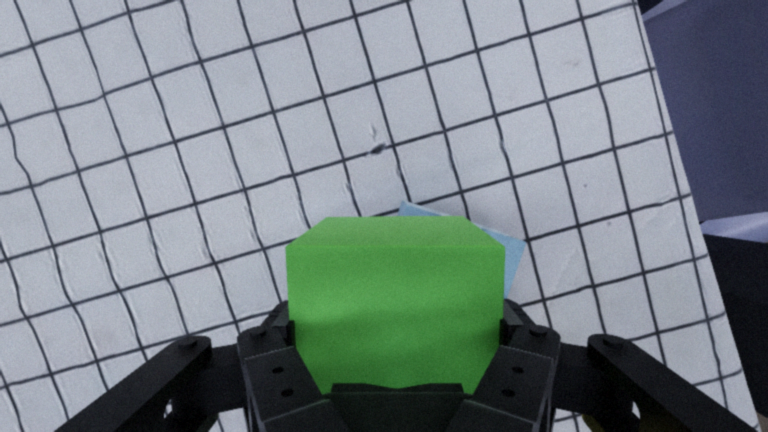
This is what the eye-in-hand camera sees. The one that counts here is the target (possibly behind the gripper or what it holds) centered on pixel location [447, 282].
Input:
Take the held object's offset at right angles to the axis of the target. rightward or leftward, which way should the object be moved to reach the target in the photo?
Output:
rightward
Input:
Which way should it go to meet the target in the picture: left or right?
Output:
Right
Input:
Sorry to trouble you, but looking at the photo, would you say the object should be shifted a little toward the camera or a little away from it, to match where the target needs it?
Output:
away
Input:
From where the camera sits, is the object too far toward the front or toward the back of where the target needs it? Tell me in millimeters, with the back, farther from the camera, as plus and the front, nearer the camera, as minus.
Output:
-13 mm
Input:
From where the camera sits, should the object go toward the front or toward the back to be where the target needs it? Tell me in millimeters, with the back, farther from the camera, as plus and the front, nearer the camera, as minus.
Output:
+13 mm
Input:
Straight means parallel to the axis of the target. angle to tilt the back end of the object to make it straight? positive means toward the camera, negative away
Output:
+3°
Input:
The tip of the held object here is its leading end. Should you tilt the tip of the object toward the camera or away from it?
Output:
away
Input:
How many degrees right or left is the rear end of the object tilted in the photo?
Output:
2° left.
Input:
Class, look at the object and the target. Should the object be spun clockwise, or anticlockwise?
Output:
clockwise
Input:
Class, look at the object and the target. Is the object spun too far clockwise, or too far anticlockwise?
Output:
anticlockwise
